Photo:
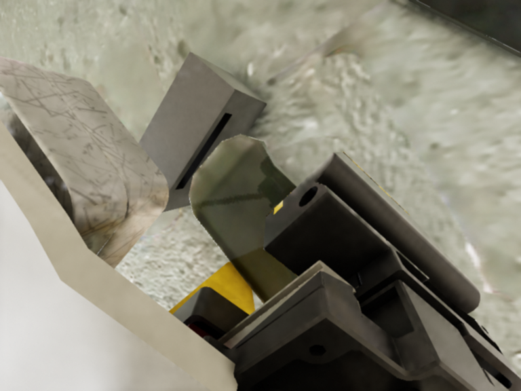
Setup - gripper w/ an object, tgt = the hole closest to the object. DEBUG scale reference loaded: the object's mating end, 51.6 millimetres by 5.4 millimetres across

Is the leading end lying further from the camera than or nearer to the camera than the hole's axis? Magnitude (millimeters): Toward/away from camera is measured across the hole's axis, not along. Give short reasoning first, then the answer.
Leading end at (208, 159), hole at (202, 153)
Gap along the axis ≈ 7.1 mm
Pushed straight in, it lands at (199, 150)
Its miss has a component of 4.2 px nearer to the camera
Scale that way ≈ 0.8 px/mm
Offset = 4.2 / 0.8 = 5.2 mm
So: nearer, 5.2 mm

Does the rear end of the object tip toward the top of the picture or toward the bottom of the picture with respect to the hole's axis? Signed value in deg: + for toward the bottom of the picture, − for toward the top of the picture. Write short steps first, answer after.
Leading end at (208, 159)
30 mm back along its center line: (243, 199)
If it were straight, that would be at (247, 195)
The difference has a component of 5.5 px toward the bottom of the picture
At about 1.92 px/mm, that's 5.5 / 1.92 = 2.9 mm
Its rear end leans asin(2.9 / 30) = 6° that way, so its leading end points toward the top of the picture
So: 6

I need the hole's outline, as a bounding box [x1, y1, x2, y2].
[174, 112, 232, 189]

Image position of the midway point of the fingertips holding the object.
(275, 235)

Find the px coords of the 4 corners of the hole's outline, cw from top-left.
(225, 112), (232, 114), (183, 188), (174, 189)

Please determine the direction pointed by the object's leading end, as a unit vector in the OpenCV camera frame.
[-0.65, -0.73, 0.20]
